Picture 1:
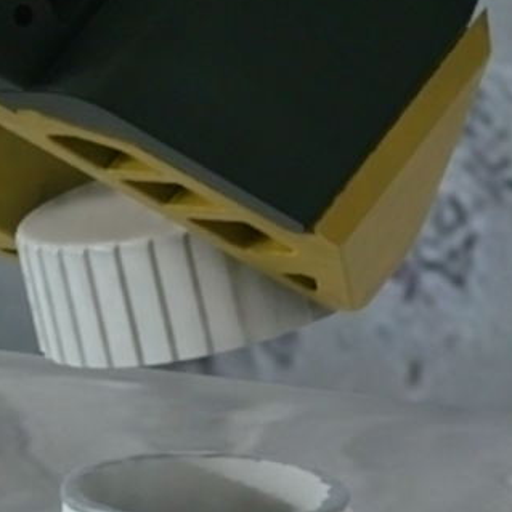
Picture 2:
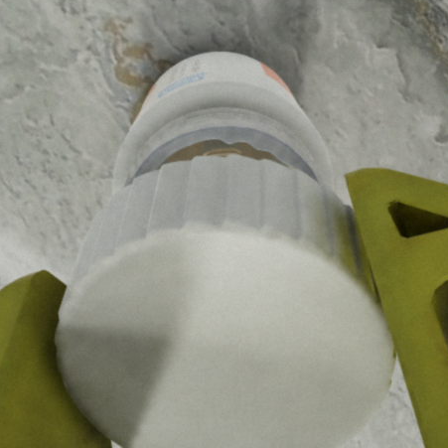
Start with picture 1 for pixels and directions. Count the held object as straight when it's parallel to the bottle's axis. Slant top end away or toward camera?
away
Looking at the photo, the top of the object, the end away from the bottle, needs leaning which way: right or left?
right
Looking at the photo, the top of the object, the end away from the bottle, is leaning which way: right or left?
left
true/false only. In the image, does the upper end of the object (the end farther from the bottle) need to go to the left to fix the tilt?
false
